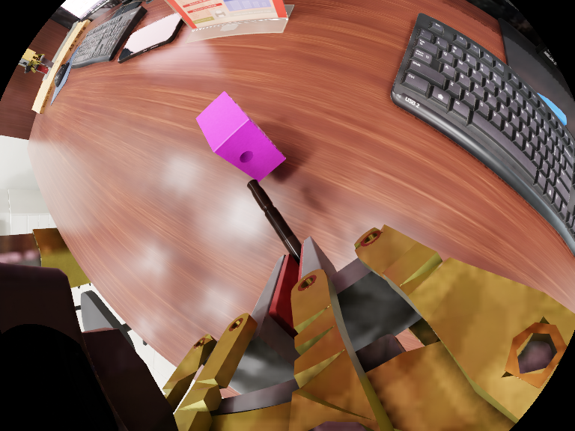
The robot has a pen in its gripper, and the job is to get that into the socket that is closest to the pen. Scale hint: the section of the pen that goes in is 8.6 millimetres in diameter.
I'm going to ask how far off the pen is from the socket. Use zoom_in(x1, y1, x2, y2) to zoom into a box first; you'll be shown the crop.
zoom_in(190, 130, 290, 230)
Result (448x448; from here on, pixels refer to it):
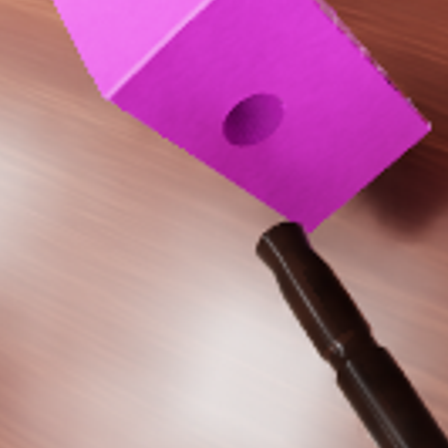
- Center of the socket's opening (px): (254, 120)
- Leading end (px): (276, 236)
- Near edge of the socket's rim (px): (241, 100)
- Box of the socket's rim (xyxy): [222, 92, 284, 146]
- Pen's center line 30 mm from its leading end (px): (385, 401)
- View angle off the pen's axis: 62°
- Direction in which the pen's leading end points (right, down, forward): [-0.55, -0.79, 0.27]
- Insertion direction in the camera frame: [-0.52, -0.76, 0.39]
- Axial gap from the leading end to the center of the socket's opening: 1.7 cm
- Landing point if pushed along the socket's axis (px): (230, 163)
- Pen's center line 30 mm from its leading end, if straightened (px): (378, 394)

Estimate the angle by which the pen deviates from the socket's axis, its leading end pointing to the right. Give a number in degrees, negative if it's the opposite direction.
0

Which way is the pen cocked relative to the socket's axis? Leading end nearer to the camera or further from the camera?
Nearer

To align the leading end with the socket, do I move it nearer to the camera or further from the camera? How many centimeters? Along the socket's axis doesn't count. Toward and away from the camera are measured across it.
Nearer, 0.5 cm
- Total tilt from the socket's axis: 7°
